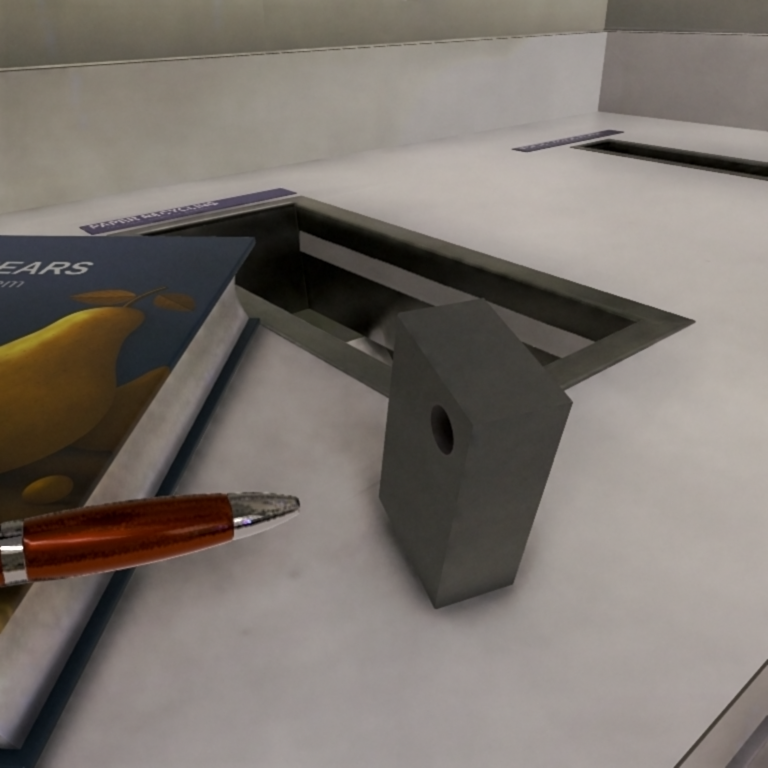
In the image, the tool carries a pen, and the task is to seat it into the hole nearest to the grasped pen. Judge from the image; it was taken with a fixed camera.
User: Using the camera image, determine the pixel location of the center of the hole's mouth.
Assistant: (441, 429)
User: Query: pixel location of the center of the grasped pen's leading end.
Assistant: (298, 505)
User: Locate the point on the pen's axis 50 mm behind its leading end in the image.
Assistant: (45, 547)
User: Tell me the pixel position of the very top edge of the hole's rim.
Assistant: (435, 404)
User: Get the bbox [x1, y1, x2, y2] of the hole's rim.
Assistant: [430, 404, 453, 455]
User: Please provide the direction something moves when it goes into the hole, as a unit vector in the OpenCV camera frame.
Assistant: [0.93, -0.19, 0.33]
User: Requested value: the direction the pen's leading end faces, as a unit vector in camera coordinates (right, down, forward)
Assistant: [0.92, -0.10, 0.38]
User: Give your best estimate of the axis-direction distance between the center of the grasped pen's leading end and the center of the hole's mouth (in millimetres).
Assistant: 35 mm
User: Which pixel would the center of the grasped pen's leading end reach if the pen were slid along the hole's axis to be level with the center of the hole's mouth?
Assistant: (443, 468)
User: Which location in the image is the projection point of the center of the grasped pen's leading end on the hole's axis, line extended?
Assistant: (293, 464)
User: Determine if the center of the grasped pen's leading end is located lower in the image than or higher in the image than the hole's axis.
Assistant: lower
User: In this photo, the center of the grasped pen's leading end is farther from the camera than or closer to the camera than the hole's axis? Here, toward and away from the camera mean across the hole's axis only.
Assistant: farther
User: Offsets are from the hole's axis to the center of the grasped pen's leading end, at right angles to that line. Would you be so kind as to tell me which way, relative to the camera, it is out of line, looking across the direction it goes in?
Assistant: Away from the camera
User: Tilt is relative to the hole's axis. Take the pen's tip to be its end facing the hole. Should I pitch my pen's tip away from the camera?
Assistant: No.
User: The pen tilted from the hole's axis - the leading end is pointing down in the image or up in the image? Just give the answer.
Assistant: down
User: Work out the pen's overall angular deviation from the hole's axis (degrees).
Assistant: 6°
